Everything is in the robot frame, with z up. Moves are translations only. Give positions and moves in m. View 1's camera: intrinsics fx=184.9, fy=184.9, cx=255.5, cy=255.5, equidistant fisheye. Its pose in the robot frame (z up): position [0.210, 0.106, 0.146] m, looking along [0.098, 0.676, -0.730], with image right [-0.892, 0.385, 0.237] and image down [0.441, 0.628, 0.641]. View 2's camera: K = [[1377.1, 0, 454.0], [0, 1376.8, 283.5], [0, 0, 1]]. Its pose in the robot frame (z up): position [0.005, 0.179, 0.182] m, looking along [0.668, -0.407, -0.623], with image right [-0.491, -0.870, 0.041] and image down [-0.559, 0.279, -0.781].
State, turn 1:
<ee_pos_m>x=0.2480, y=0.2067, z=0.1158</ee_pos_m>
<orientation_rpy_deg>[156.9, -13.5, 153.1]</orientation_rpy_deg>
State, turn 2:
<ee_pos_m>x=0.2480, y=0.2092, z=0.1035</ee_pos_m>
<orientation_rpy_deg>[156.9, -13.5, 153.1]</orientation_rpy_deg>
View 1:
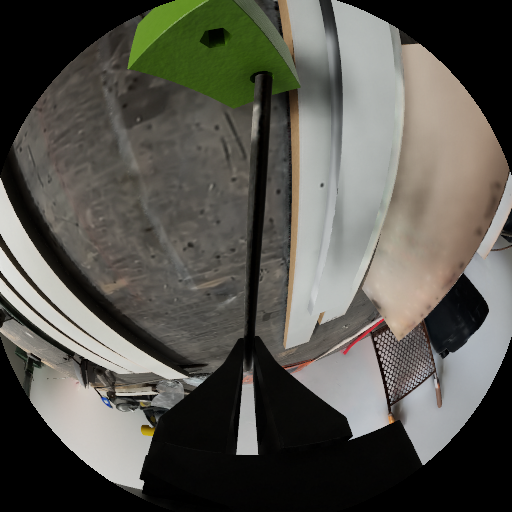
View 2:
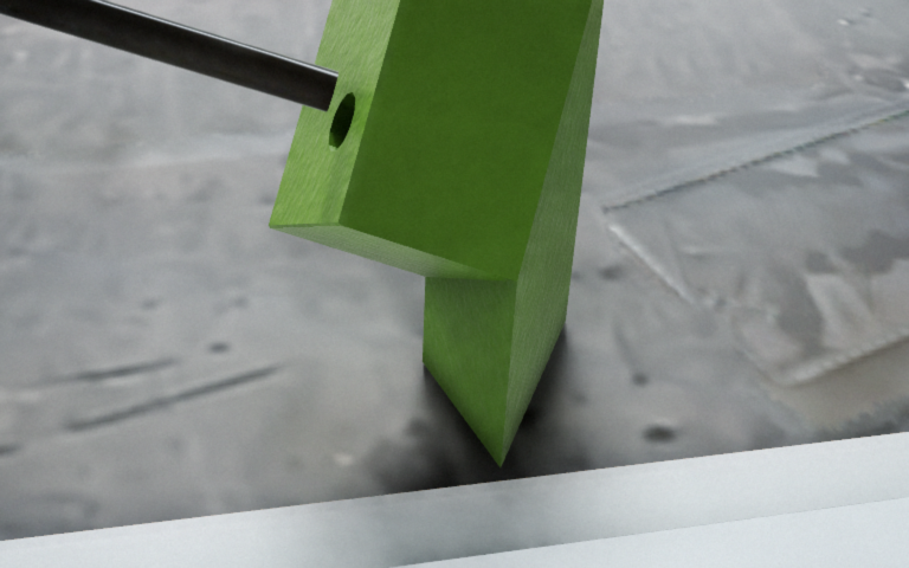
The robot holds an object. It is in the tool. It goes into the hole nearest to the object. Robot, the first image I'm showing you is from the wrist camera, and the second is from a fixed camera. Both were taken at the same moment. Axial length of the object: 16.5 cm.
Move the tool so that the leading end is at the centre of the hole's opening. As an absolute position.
x=0.2468, y=0.2082, z=0.0982
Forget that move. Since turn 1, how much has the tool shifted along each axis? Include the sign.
x=0.0000, y=0.0025, z=-0.0123
